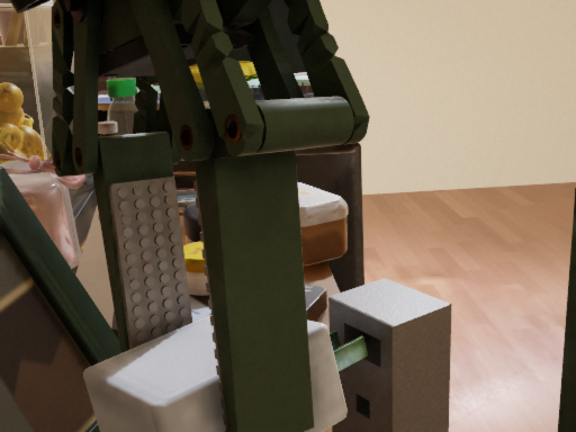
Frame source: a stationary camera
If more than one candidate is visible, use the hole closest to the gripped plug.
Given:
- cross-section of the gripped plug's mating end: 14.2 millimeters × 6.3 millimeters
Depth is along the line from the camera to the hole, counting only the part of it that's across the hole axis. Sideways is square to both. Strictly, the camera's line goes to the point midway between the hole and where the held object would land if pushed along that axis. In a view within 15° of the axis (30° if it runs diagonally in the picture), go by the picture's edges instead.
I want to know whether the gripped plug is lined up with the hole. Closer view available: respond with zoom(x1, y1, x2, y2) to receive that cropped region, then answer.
zoom(280, 300, 400, 420)
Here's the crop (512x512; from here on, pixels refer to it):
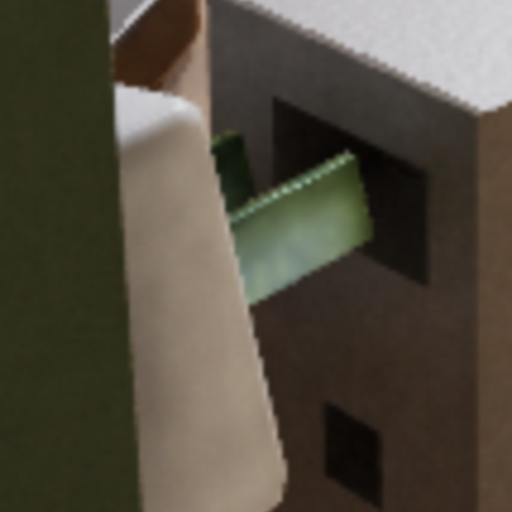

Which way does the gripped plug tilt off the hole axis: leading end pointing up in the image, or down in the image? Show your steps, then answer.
Leading end at [301, 181]
10 mm back along its center line: [198, 236]
If it were straight, that would be at [194, 223]
The difference has a component of 13.2 px down in the image
At about 14.5 px/mm, that's 13.2 / 14.5 = 0.9 mm
Its back end leans asin(0.9 / 10) = 5° that way, so its leading end points up in the image
Answer: up

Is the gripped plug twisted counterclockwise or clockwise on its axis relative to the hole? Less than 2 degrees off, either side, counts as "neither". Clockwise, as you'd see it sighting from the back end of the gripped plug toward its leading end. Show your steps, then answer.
Across its leading end, its midline runs from [292, 140] to [311, 222]
Matched to the hole, that would run from [298, 142] to [305, 220]
So it's rolled about 12° counterclockwise
Answer: counterclockwise

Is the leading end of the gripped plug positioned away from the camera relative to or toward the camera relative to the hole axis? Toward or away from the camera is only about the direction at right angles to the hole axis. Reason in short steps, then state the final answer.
Leading end at [301, 181], hole at [348, 190]
Gap along the axis ≈ 4.3 mm
Pushed straight in, it lands at [346, 164]
Its miss has a component of 7.4 px toward the camera
Scale that way ≈ 8.04 px/mm
Offset = 7.4 / 8.04 = 0.9 mm
Answer: toward

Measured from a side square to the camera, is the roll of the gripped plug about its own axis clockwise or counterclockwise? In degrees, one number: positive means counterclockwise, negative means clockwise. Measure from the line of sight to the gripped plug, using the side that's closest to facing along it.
-25
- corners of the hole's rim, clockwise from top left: [272, 95], [427, 172], [428, 289], [274, 206]
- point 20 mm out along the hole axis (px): [133, 275]
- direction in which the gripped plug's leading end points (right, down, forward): [0.78, -0.28, 0.55]
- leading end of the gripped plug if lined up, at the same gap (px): [304, 207]
